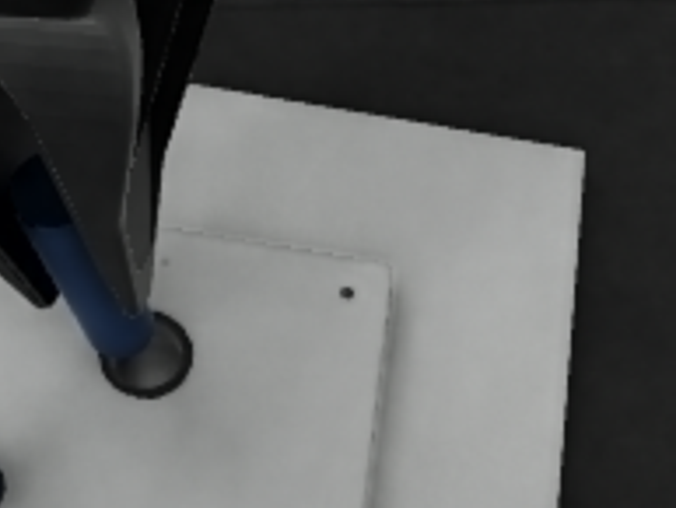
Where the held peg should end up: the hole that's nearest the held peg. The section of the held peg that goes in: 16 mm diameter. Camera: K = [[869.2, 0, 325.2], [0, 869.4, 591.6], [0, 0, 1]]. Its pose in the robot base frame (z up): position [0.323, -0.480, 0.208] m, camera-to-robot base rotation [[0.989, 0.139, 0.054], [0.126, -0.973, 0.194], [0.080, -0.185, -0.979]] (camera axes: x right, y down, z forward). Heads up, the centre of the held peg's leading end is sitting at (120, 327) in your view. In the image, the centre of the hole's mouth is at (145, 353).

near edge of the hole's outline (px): (155, 387)
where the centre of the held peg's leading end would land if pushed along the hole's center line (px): (123, 335)
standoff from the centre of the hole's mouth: 4 mm
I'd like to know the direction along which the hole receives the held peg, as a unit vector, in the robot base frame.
[0.00, 0.00, -1.00]
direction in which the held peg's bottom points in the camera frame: [-0.01, 0.18, 0.98]
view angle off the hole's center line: 27 degrees
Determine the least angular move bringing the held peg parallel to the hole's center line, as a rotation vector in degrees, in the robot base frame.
[-1, 4, 0]
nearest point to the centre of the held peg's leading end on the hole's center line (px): (143, 345)
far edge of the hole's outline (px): (136, 320)
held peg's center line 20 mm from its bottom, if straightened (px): (106, 280)
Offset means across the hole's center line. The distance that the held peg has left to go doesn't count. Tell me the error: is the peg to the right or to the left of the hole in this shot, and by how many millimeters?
To the left, 4 millimeters
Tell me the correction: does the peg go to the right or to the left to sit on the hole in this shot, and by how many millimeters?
To the right, 4 millimeters
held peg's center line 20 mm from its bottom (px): (98, 281)
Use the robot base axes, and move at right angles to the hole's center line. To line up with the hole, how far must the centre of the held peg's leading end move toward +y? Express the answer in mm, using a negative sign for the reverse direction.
-4
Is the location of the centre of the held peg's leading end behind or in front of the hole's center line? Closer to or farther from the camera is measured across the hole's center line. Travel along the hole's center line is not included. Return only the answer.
behind
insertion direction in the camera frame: [-0.08, 0.19, 0.98]
